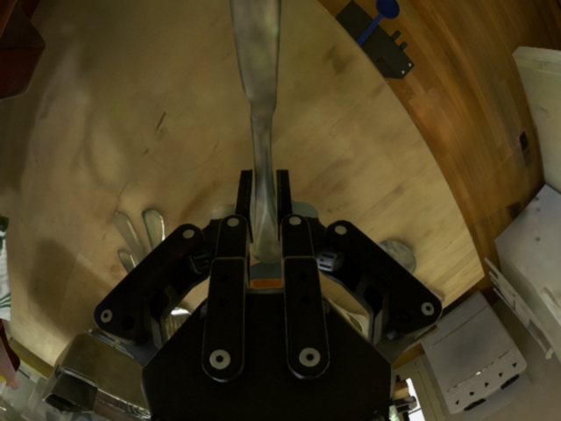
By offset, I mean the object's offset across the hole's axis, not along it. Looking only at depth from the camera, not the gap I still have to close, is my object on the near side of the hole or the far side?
It's on the far side.
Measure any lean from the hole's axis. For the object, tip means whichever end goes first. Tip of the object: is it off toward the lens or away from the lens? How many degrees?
Away from the lens, 12°
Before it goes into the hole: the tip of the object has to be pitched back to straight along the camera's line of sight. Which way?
Toward the lens
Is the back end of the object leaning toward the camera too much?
Yes
